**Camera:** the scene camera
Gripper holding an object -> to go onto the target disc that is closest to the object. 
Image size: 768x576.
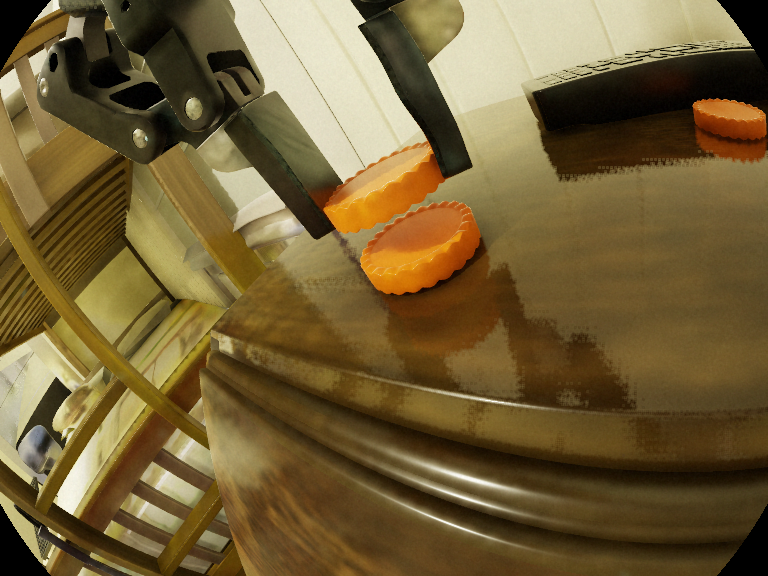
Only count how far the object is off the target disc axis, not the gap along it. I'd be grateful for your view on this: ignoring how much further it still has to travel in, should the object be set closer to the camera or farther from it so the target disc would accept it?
closer
